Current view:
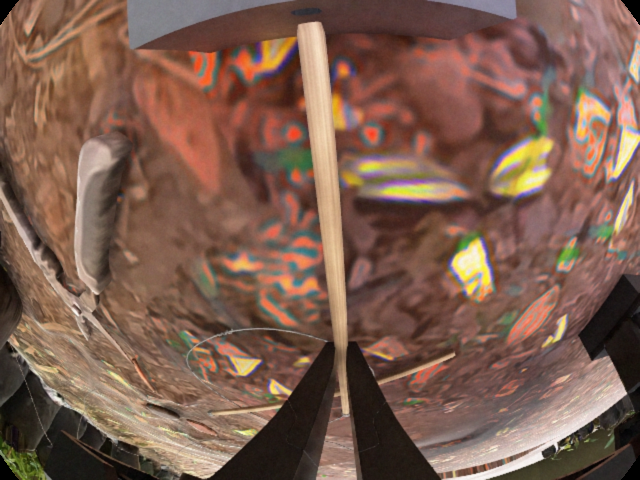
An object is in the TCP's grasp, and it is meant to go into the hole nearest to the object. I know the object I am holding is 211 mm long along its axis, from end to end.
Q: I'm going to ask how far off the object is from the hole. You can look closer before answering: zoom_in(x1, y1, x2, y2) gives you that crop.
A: zoom_in(190, 0, 370, 180)
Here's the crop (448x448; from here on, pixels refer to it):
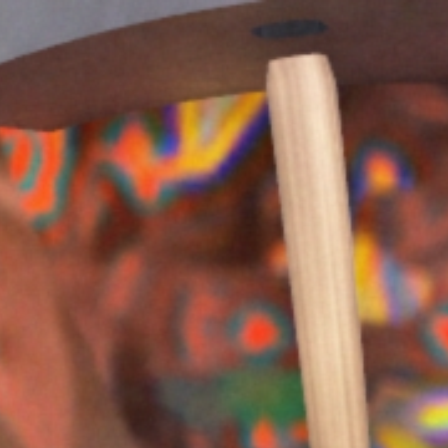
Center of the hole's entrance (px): (289, 29)
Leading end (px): (298, 59)
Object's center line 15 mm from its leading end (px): (318, 238)
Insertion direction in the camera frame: [-0.06, -0.83, -0.55]
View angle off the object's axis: 80°
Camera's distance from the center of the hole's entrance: 5.8 cm
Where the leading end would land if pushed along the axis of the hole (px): (296, 24)

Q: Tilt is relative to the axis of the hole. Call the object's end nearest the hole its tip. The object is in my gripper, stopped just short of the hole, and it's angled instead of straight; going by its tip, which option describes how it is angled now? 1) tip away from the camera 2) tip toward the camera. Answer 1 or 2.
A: 2
